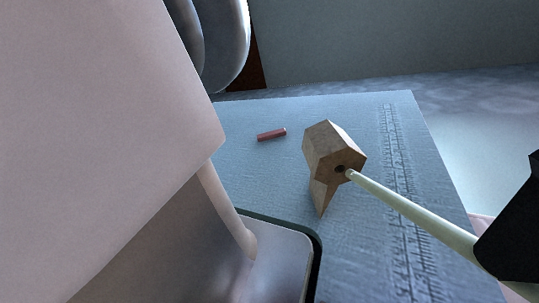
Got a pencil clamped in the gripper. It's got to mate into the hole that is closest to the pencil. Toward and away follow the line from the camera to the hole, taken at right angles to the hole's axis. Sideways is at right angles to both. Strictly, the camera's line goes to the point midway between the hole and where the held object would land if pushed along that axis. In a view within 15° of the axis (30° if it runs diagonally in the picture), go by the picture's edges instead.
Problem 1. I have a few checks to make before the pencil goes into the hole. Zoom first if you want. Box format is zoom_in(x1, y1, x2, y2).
zoom_in(300, 150, 400, 250)
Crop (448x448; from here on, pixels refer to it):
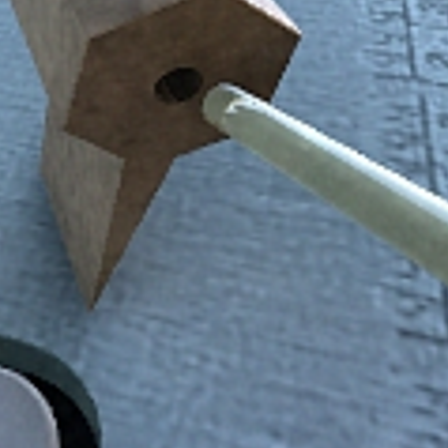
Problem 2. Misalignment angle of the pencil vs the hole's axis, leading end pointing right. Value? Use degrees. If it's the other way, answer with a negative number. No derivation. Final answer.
-13
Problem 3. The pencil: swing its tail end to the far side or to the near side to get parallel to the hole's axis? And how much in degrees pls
far side, 23 degrees
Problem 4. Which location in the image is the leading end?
[224, 105]
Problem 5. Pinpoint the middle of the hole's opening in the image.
[178, 86]
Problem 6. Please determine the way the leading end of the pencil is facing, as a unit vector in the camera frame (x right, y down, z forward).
[-0.02, -0.17, 0.99]
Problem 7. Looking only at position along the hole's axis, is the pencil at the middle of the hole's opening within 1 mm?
no
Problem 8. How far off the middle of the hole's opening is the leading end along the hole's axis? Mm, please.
8.1 mm
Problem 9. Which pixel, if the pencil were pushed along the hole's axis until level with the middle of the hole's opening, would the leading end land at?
[203, 74]
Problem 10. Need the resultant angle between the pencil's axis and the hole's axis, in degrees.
27 degrees
